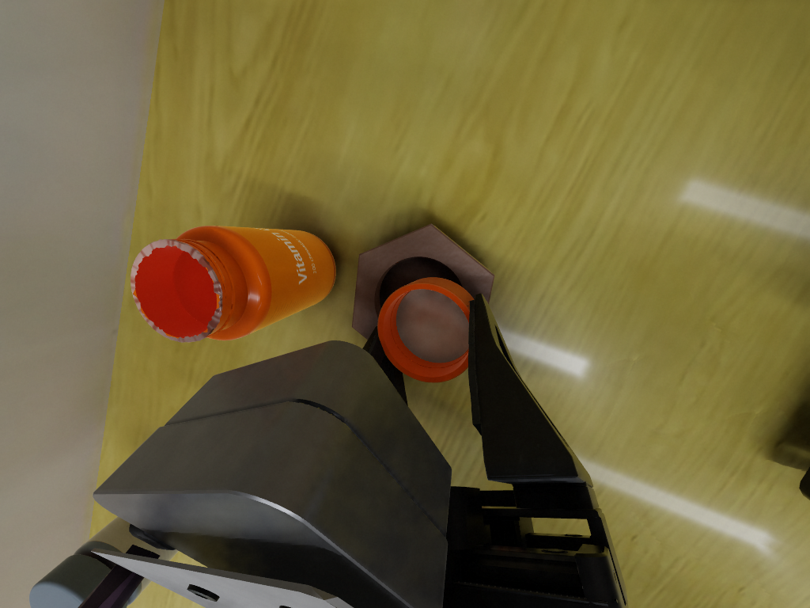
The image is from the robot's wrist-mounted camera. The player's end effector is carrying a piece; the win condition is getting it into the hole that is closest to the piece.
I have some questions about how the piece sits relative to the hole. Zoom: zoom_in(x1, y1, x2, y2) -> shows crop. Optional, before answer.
zoom_in(330, 200, 530, 400)
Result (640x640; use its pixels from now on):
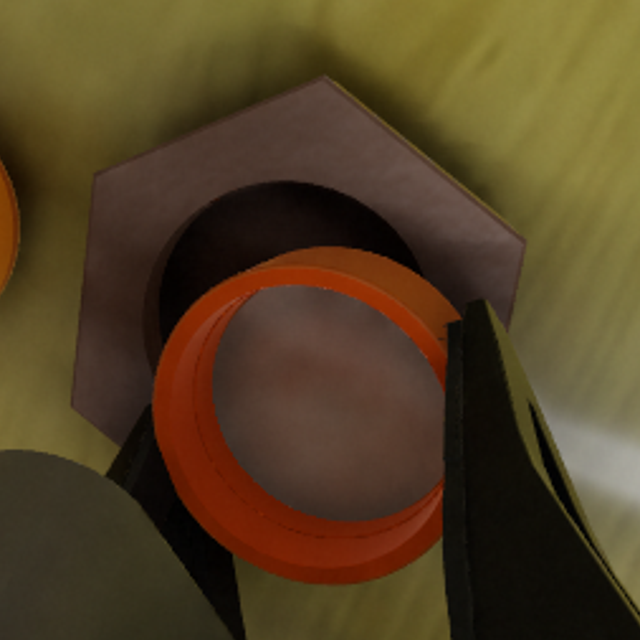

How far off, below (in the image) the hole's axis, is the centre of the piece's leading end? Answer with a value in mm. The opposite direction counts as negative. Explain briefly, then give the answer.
Leading end at [337, 394], hole at [284, 329]
Gap along the axis ≈ 6.8 mm
Pushed straight in, it lands at [340, 383]
Its miss has a component of 51.2 px toward the bottom of the picture
Scale that way ≈ 5.63 px/mm
Offset = 51.2 / 5.63 = 9.1 mm
So: 9.1

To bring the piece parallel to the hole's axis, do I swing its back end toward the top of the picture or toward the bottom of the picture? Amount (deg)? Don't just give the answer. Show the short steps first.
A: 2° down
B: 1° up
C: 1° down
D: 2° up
Leading end at [337, 394]
10 mm back along its center line: [319, 412]
If it were straight, that would be at [332, 411]
The difference has a component of 2.3 px toward the bottom of the picture
At about 6.15 px/mm, that's 2.3 / 6.15 = 0.4 mm
Its back end leans asin(0.4 / 10) = 2° that way, so its leading end points toward the top of the picture
So: D

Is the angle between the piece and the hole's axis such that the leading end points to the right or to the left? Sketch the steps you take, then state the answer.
Leading end at [337, 394]
10 mm back along its center line: [319, 412]
If it were straight, that would be at [332, 411]
The difference has a component of 13.0 px to the left
At about 6.4 px/mm, that's 13.0 / 6.4 = 2.0 mm
Its back end leans asin(2.0 / 10) = 12° that way, so its leading end points to the right
So: right
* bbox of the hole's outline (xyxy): [143, 181, 433, 469]
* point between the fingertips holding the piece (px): [316, 378]
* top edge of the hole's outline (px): [285, 181]
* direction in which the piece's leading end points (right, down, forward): [0.37, -0.24, 0.90]
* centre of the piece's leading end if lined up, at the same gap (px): [279, 338]
